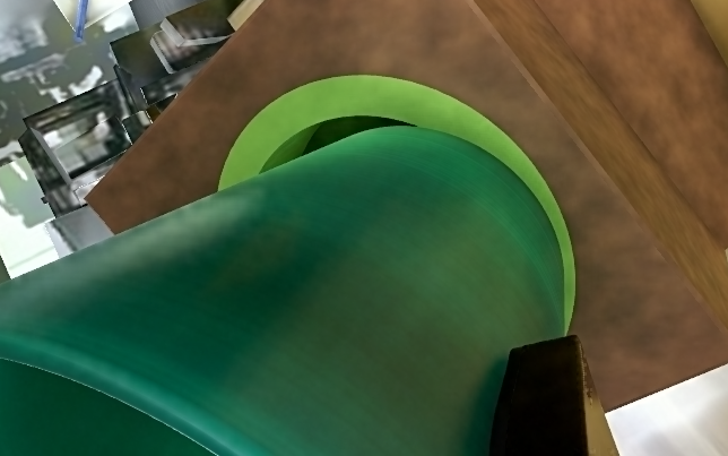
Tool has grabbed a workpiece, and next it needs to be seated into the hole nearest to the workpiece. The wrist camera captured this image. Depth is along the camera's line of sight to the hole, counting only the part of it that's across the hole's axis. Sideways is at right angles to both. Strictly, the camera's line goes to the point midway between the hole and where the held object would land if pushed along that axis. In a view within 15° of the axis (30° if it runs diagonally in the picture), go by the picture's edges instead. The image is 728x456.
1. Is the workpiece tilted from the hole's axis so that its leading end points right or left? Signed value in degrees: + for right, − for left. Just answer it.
-1
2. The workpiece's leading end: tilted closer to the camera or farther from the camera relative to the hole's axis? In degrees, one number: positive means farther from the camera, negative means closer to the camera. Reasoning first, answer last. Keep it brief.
Leading end at (419, 260)
50 mm back along its center line: (299, 438)
If it were straight, that would be at (296, 432)
The difference has a component of 3.3 px farther from the camera
At about 5.23 px/mm, that's 3.3 / 5.23 = 0.6 mm
Its rear end leans asin(0.6 / 50) = 1° that way, so its leading end points closer to the camera
Answer: -1
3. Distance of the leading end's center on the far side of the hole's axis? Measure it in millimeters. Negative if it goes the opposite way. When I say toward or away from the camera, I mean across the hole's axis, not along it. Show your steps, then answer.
Leading end at (419, 260), hole at (378, 265)
Gap along the axis ≈ 7.0 mm
Pushed straight in, it lands at (430, 244)
Its miss has a component of 47.7 px closer to the camera
Scale that way ≈ 3.95 px/mm
Offset = 47.7 / 3.95 = 12.1 mm
Answer: -12.1
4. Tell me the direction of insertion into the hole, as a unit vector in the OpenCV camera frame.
[0.35, -0.35, 0.87]
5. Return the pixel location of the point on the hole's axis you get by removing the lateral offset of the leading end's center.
(365, 280)
